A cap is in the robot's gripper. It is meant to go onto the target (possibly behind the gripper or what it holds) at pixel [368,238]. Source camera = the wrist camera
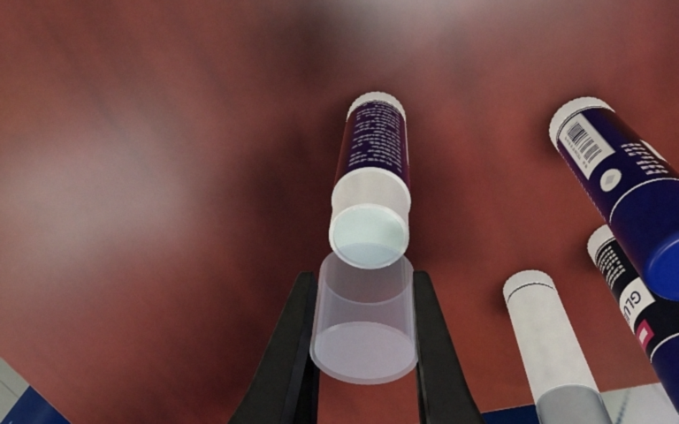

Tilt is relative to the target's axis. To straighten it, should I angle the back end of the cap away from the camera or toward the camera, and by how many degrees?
Toward the camera, 8.7 degrees

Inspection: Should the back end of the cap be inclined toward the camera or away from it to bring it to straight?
The back end should be inclined 8.7° toward the camera.

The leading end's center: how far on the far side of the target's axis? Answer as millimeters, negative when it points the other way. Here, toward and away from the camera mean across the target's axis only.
5

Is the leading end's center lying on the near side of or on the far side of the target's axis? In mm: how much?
Far side, 5 mm

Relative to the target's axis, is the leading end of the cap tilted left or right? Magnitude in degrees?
Left, 1.3°

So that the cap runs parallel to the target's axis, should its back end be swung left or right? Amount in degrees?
Left, 1.3°
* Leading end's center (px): (366, 275)
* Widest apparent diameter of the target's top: 80 px
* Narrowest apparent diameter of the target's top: 65 px
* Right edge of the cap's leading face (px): (414, 278)
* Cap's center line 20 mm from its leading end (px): (364, 339)
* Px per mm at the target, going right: 3.6
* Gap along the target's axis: 11 mm
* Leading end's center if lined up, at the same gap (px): (367, 261)
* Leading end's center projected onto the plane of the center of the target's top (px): (368, 251)
